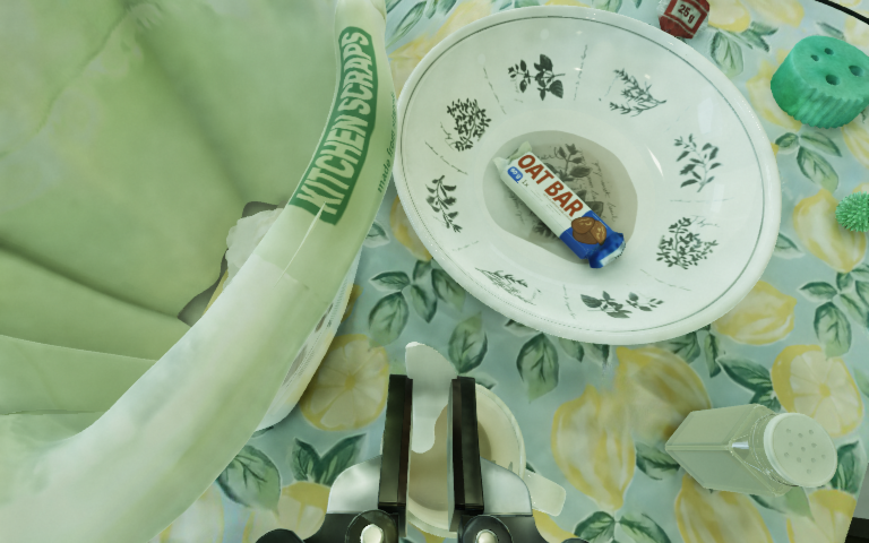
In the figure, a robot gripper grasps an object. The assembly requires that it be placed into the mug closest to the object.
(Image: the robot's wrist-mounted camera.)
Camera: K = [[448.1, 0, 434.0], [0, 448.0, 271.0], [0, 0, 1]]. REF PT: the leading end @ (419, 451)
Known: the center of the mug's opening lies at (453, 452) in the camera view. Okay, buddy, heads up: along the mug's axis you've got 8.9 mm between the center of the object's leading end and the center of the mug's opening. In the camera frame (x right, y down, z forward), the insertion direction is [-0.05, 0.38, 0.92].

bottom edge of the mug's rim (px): (455, 530)
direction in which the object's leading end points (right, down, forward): [-0.05, 0.51, 0.86]
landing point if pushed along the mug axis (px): (419, 451)
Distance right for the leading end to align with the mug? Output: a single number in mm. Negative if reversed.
19.4
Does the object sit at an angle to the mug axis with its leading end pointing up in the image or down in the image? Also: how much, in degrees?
down, 8°
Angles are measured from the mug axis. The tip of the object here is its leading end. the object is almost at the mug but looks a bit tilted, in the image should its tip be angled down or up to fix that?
its tip should be angled up.
